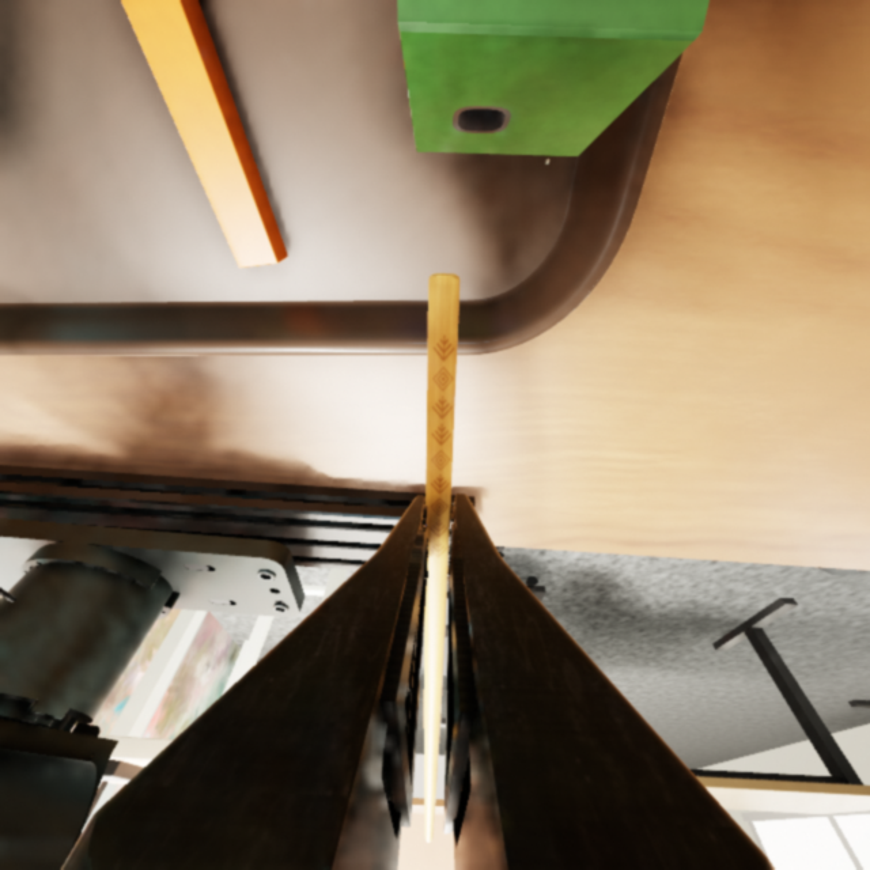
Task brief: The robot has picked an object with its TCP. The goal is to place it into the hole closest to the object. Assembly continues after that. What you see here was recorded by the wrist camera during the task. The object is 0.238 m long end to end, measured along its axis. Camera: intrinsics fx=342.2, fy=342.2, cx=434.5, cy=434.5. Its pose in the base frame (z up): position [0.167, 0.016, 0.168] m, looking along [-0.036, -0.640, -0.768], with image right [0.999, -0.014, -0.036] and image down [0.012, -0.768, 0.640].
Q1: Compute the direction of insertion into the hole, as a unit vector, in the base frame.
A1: [0.03, 0.95, -0.30]
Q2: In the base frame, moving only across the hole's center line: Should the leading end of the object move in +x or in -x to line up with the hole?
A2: +x
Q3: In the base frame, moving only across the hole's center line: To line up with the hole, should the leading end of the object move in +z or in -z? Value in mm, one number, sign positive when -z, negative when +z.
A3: -8.5
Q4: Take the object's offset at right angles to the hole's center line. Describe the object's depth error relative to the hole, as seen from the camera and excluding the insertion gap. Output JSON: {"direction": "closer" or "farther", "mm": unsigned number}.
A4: {"direction": "farther", "mm": 8.8}
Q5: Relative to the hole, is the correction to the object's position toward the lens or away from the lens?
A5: Toward the lens
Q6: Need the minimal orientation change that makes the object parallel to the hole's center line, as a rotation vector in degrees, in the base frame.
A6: [1, 0, 0]
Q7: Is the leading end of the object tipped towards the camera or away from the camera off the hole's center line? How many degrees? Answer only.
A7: away, 1°
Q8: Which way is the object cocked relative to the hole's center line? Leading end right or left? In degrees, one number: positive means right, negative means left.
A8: 0
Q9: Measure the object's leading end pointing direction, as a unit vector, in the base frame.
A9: [0.02, 0.95, -0.33]
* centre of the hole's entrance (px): [481, 120]
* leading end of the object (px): [444, 274]
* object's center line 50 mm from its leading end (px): [438, 478]
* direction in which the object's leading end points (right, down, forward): [0.02, -0.93, -0.36]
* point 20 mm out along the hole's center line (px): [472, 254]
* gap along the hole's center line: 23.1 mm
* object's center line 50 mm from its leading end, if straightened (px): [437, 476]
